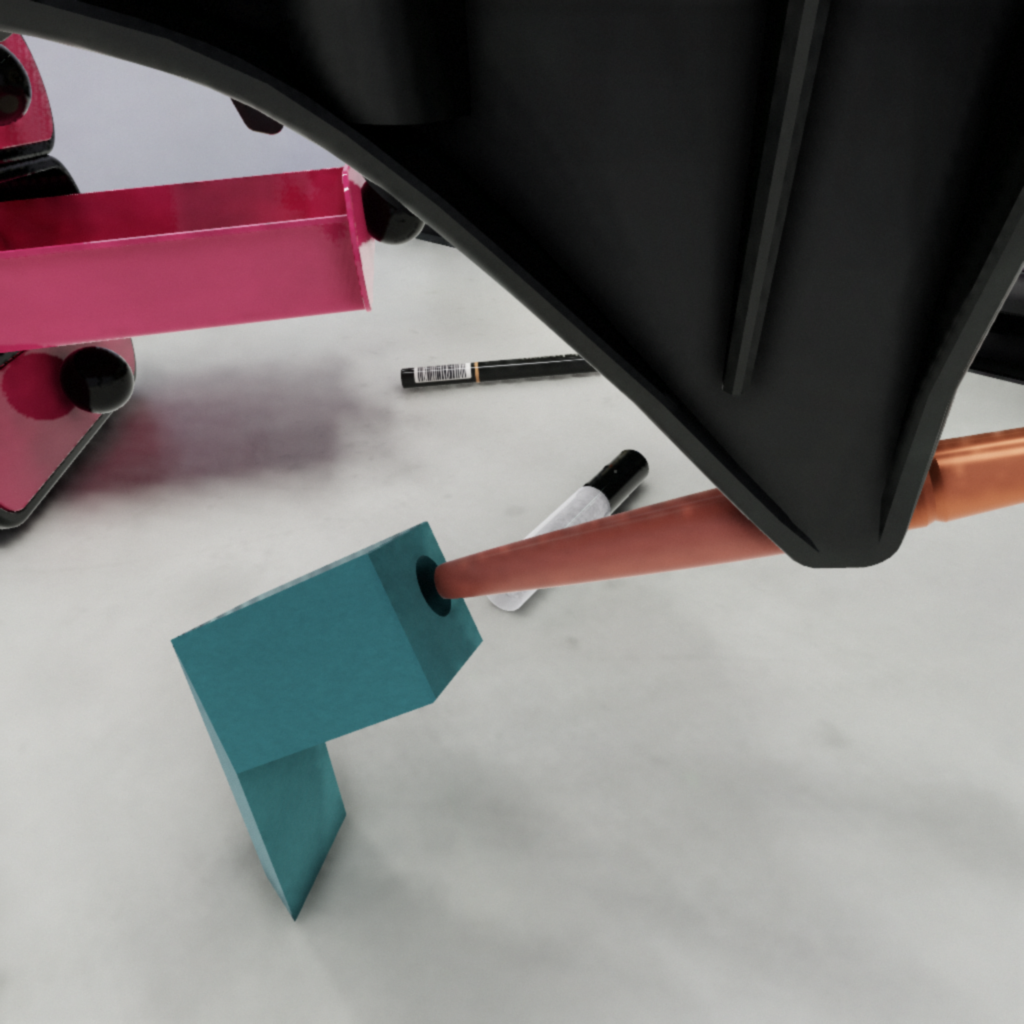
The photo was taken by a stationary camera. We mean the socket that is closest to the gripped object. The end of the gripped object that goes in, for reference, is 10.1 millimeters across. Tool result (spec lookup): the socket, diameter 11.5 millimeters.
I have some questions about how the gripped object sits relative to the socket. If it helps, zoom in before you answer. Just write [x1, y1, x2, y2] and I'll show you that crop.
[380, 470, 600, 690]
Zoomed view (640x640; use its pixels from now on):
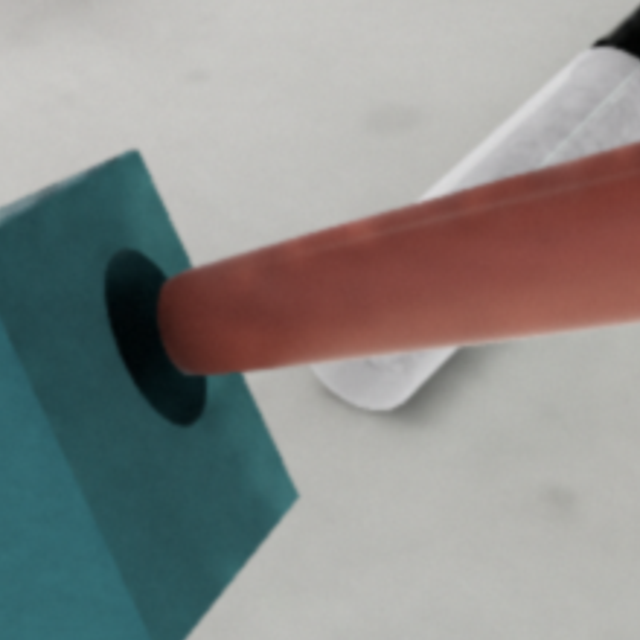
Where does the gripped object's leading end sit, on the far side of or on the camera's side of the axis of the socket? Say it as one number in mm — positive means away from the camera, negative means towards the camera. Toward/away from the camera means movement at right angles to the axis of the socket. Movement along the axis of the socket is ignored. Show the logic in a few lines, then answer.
Leading end at [168, 328], socket at [157, 336]
Gap along the axis ≈ 0.8 mm
Pushed straight in, it lands at [157, 333]
Its miss has a component of 1.8 px away from the camera
Scale that way ≈ 6.83 px/mm
Offset = 1.8 / 6.83 = 0.3 mm
Answer: +0.3
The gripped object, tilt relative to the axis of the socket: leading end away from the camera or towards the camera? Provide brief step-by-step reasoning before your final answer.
If it were straight, the gripped object would be seen about 66° from end-on
It's seen about 62° from end-on
Its rear end leans 66 - 62 = 4° towards the camera, so its leading end points away from the camera
Answer: away
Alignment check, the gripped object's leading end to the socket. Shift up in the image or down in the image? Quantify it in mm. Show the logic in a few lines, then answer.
Leading end at [168, 328], socket at [157, 336]
Gap along the axis ≈ 0.8 mm
Pushed straight in, it lands at [157, 333]
Its miss has a component of 3.0 px up in the image
Scale that way ≈ 16.48 px/mm
Offset = 3.0 / 16.48 = 0.2 mm
Answer: 0.2 mm down
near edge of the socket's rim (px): [119, 352]
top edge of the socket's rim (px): [121, 248]
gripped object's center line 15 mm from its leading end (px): [393, 283]
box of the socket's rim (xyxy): [104, 248, 206, 426]
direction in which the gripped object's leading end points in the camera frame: [-0.91, 0.21, 0.36]
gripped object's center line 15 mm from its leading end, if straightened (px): [386, 238]
